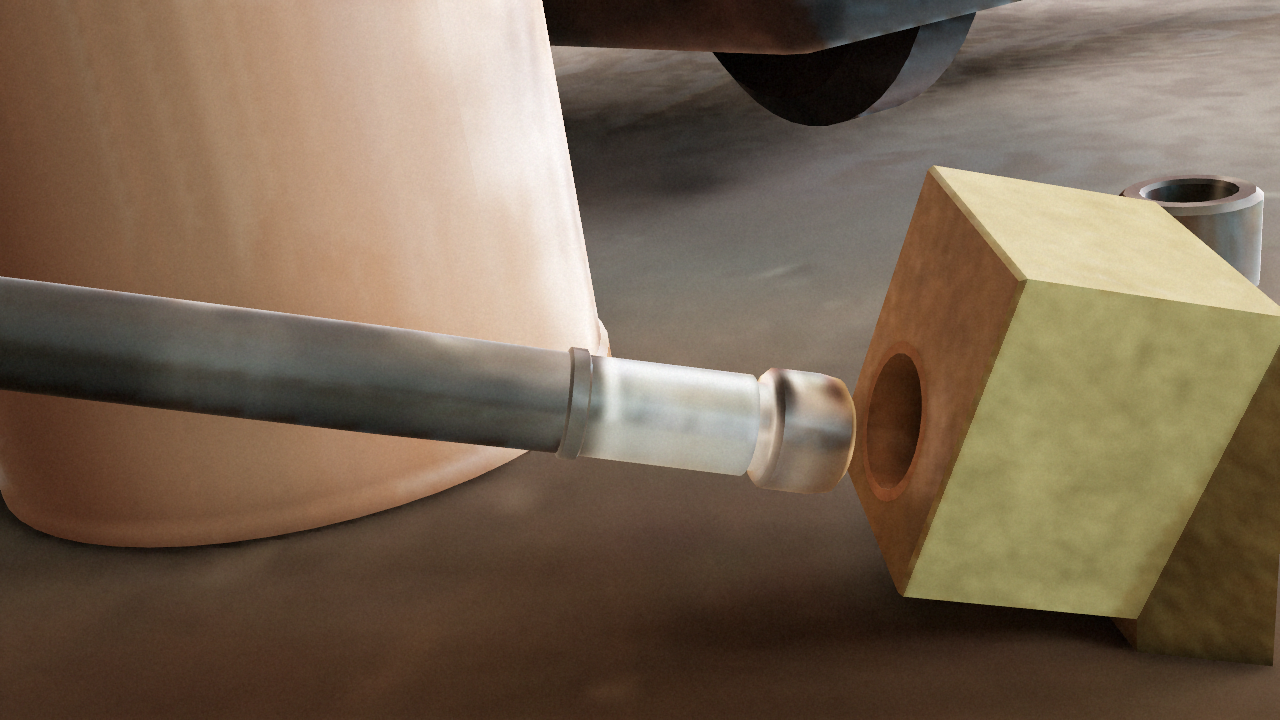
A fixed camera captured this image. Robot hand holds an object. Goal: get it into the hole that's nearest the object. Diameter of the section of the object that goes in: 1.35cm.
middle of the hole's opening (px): (892, 420)
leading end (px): (839, 436)
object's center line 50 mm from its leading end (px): (389, 381)
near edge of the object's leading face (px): (860, 439)
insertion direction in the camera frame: [0.98, 0.13, 0.18]
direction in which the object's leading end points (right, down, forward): [0.98, 0.13, 0.18]

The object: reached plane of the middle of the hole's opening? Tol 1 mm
no
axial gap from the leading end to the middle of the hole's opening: 7 mm
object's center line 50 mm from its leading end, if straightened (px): (389, 382)
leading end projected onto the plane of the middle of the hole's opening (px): (895, 443)

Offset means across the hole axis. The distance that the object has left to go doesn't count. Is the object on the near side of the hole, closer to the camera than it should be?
Yes

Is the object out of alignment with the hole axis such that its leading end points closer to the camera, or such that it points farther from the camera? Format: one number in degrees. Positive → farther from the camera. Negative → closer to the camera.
0

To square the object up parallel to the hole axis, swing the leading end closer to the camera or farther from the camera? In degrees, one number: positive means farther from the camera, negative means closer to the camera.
0

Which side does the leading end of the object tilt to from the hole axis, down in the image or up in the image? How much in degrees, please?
0 degrees

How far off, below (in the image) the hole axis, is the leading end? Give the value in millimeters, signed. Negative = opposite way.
3

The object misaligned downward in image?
Yes
